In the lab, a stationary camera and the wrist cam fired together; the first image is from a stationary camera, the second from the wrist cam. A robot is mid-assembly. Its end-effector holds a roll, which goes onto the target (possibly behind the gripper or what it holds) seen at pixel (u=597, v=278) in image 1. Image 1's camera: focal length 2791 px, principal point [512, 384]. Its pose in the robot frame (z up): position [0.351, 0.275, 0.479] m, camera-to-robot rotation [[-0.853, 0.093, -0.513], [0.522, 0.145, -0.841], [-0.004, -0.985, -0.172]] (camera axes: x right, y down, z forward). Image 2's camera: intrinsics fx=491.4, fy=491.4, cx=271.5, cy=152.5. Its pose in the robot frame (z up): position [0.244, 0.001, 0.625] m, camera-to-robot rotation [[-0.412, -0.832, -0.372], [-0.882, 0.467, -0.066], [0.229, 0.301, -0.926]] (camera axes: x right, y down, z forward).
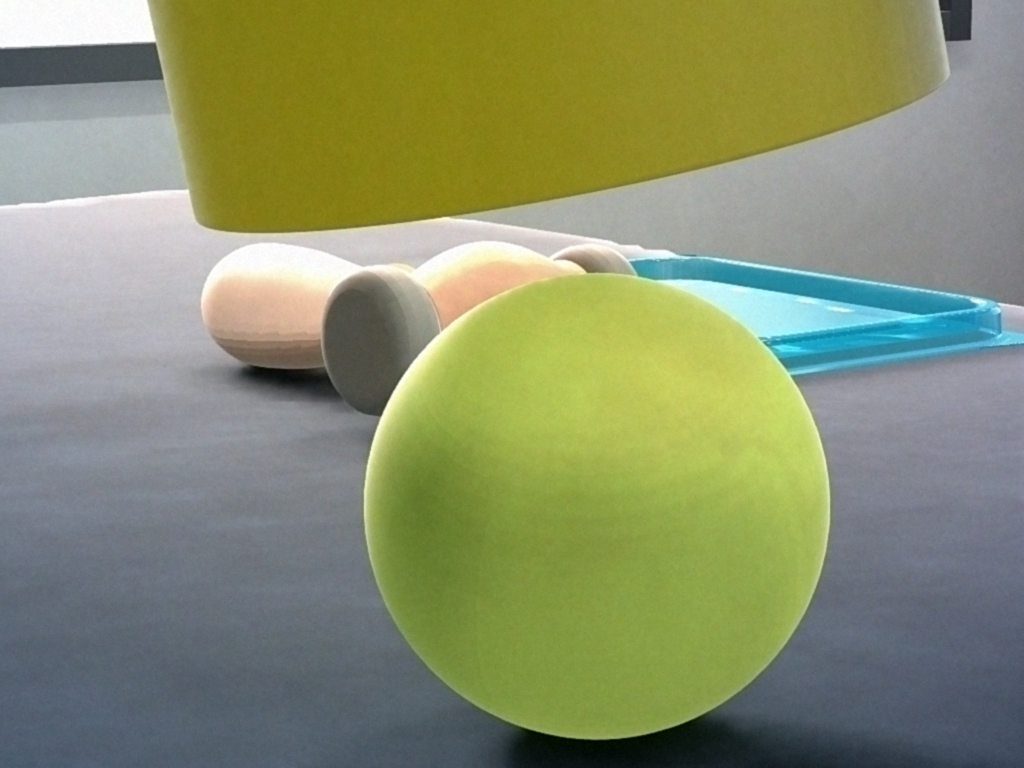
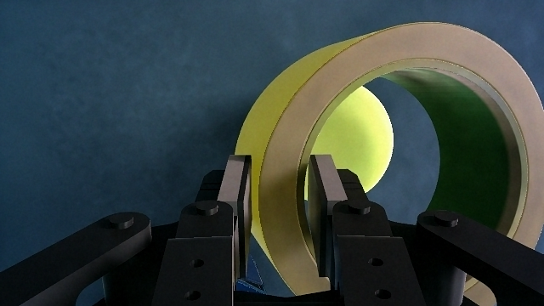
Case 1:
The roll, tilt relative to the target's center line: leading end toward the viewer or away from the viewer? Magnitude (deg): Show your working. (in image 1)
If it were straight, the roll would be seen about 85° from end-on
It's seen about 84° from end-on
Its tail end leans 85 - 84 = 1° toward the viewer, so its leading end points away from the viewer
So: away, 1°

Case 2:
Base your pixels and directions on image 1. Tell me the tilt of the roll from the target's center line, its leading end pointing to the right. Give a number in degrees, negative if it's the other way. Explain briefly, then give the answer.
Leading end at [568, 146]
10 mm back along its center line: [554, 73]
If it were straight, that would be at [568, 71]
The difference has a component of 14.1 px to the left
At about 7.46 px/mm, that's 14.1 / 7.46 = 1.9 mm
Its tail end leans asin(1.9 / 10) = 11° that way, so its leading end points to the right
So: 11

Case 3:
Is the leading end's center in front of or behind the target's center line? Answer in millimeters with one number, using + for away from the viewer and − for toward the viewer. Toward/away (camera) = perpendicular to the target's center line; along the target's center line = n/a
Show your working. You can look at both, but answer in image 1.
Image 1: leading end at [568, 146], target at [597, 278]
Image 2: leading end at [358, 165], target at [352, 160]
Let g be the gap along the axis, d the offset away from image 1's camera, and s the offset to the right in image 1
s ≈ -3.9 mm
In image 1 it looks 17.8 mm out along the axis: 0.99 g + 0.13 d = 17.8
In image 2 it looks 3.1 mm out along the axis: 0.49 g + 0.73 d + 0.47 s = 3.1
Solving: g = 18.7 mm, d = -5.8 mm
So: -5.8

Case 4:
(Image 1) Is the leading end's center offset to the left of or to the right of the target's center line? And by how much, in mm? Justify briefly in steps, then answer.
Leading end at [568, 146], target at [597, 278]
Gap along the axis ≈ 18.7 mm
Pushed straight on, it lands at [568, 283]
Its miss has a component of 28.3 px to the left
Scale that way ≈ 7.3 px/mm
Offset = 28.3 / 7.3 = 3.9 mm
So: left, 3.9 mm
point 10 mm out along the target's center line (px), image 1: [597, 205]
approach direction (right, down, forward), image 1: [0.00, 0.99, 0.17]
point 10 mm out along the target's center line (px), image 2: [360, 167]
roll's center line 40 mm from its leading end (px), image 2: [404, 181]
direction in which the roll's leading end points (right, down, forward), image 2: [-0.22, -0.11, 0.97]
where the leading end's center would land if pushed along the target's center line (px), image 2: [341, 151]
